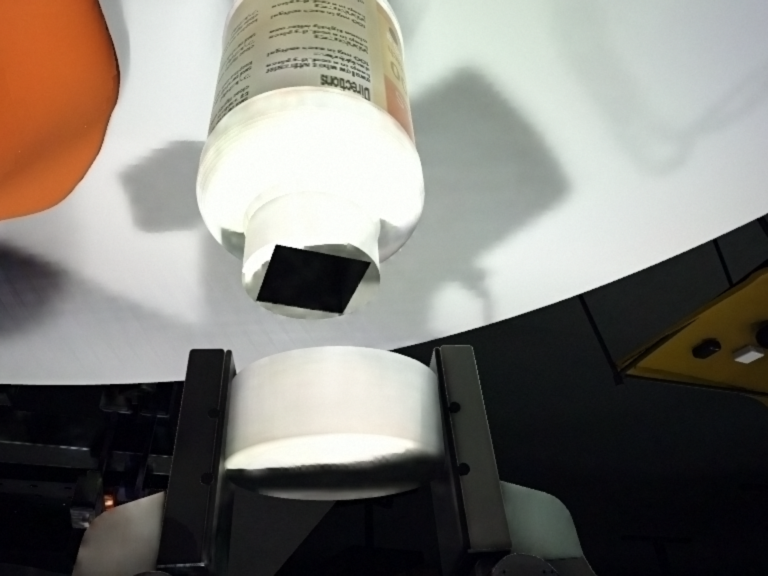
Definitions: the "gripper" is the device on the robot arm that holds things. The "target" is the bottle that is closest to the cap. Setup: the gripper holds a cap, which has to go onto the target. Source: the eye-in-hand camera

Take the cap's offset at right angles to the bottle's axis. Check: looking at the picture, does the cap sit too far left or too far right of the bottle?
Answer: Too far right

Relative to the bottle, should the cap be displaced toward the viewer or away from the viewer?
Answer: Away from the viewer

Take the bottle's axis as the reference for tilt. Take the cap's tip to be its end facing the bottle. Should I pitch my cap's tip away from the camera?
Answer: Yes.

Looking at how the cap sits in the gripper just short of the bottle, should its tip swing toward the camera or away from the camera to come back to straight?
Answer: Its tip should swing 4° away from the camera.
